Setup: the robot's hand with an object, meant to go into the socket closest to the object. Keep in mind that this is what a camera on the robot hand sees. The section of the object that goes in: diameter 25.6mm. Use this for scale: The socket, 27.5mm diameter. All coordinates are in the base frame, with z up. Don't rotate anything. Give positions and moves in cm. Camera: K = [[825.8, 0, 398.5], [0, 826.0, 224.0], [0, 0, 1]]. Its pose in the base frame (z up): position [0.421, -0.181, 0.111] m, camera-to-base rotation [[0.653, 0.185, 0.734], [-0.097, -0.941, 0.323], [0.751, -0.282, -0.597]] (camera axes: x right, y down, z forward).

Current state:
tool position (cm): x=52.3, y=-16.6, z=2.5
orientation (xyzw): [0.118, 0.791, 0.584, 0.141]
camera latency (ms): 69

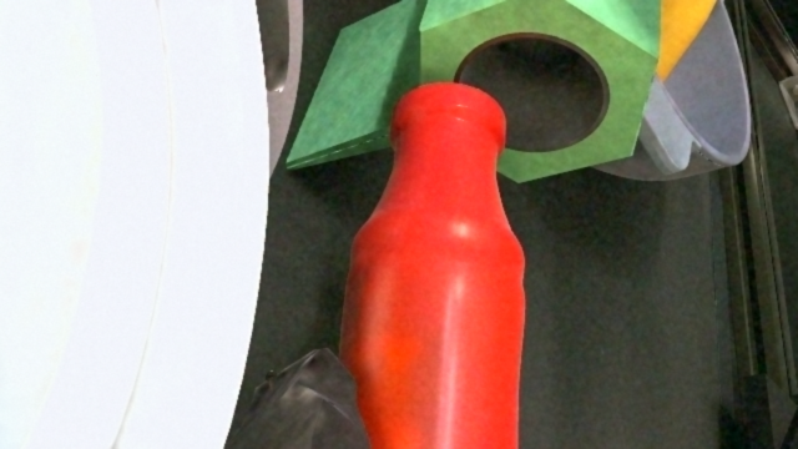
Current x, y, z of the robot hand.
x=52.3, y=-16.6, z=2.5
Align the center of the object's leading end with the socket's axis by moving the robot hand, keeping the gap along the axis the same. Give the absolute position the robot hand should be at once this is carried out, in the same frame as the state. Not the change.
x=53.1, y=-17.0, z=3.6
